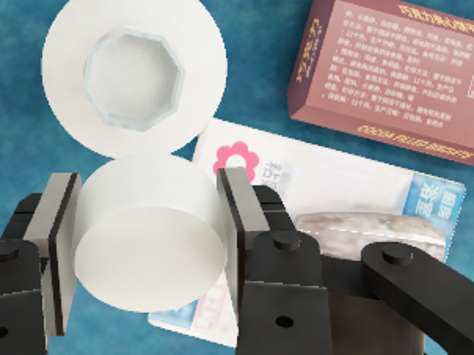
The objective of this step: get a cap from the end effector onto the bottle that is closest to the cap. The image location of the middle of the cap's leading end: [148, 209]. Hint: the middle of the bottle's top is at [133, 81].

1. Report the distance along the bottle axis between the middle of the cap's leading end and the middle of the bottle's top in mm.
Unclear when looking along the axis: probably 13 to 31 mm. A side view would help.
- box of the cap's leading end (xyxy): [77, 152, 220, 259]
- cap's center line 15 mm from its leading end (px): [150, 254]
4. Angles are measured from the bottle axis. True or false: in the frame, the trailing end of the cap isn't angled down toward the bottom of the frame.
False
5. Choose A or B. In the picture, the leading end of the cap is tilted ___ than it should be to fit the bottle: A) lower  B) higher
B
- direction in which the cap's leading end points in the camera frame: [-0.04, -0.51, 0.86]
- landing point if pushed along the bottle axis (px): [147, 182]
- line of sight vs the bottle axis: 6 degrees
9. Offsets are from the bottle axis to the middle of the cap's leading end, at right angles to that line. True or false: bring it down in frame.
False
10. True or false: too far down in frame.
True
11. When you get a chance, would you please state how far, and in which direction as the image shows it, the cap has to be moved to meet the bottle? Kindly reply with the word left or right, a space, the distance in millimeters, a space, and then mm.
left 4 mm
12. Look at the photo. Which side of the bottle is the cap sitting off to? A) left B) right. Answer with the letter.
B
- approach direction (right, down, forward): [-0.04, -0.10, 0.99]
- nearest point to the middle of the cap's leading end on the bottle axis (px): [133, 91]
